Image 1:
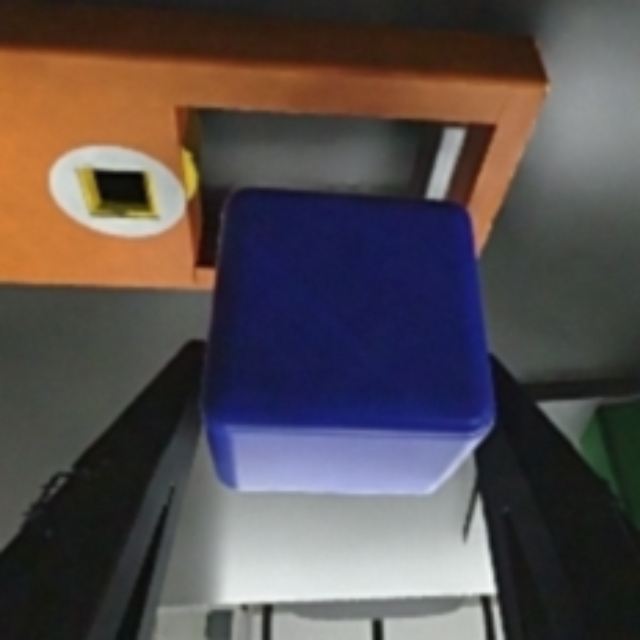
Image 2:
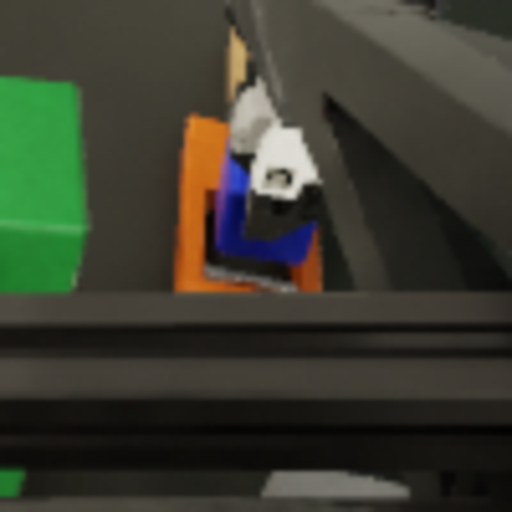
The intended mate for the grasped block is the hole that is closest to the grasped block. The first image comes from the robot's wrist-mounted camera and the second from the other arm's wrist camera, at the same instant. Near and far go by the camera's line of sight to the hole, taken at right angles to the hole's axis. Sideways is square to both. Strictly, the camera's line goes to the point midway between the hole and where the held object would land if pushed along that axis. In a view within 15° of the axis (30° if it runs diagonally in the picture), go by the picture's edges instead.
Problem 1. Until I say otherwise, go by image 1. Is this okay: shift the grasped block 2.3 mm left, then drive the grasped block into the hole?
No. Swing the grasped block's tail end 5° toward the camera, pivoting on its leading end. Then make that move, and push it straight in.

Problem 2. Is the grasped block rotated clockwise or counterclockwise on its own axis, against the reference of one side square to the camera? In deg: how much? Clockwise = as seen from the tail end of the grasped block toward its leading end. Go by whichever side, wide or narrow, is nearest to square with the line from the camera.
clockwise, 6°
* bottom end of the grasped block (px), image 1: [340, 249]
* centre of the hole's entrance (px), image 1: [327, 204]
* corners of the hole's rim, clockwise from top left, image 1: [172, 106], [495, 124], [440, 276], [194, 267]
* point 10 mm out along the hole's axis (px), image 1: [328, 243]
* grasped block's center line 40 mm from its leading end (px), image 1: [339, 464]
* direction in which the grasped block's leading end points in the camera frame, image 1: [0.00, -0.85, 0.52]
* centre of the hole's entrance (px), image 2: [252, 241]
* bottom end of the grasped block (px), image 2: [259, 228]
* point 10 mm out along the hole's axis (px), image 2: [257, 226]
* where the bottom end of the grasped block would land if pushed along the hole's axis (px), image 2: [252, 245]
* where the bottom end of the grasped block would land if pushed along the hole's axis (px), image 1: [339, 204]

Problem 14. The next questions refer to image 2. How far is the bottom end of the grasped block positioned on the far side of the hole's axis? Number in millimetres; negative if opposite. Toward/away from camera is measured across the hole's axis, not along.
-2.1

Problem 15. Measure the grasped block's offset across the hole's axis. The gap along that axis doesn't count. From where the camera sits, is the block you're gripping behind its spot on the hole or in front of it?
In front
